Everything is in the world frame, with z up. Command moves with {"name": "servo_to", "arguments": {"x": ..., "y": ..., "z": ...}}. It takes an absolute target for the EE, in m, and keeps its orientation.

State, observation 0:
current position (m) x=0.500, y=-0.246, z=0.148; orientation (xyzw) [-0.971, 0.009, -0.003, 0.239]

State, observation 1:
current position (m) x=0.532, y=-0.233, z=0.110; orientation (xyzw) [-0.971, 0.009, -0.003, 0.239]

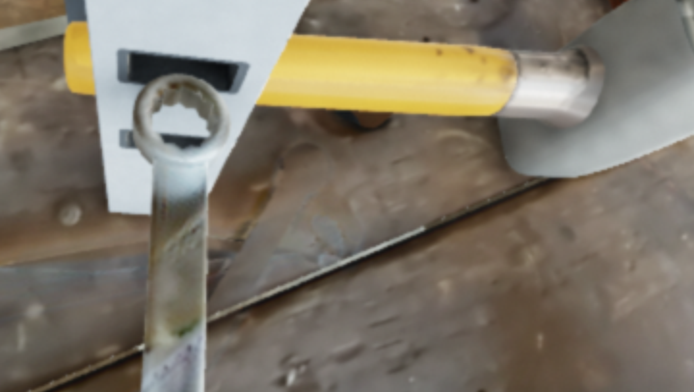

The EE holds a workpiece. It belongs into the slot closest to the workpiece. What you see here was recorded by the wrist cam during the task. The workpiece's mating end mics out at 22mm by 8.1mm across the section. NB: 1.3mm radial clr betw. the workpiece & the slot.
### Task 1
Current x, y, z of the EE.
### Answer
x=0.532, y=-0.233, z=0.110

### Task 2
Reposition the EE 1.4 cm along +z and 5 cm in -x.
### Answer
{"name": "servo_to", "arguments": {"x": 0.482, "y": -0.233, "z": 0.124}}

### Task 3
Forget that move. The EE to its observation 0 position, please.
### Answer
{"name": "servo_to", "arguments": {"x": 0.500, "y": -0.246, "z": 0.148}}
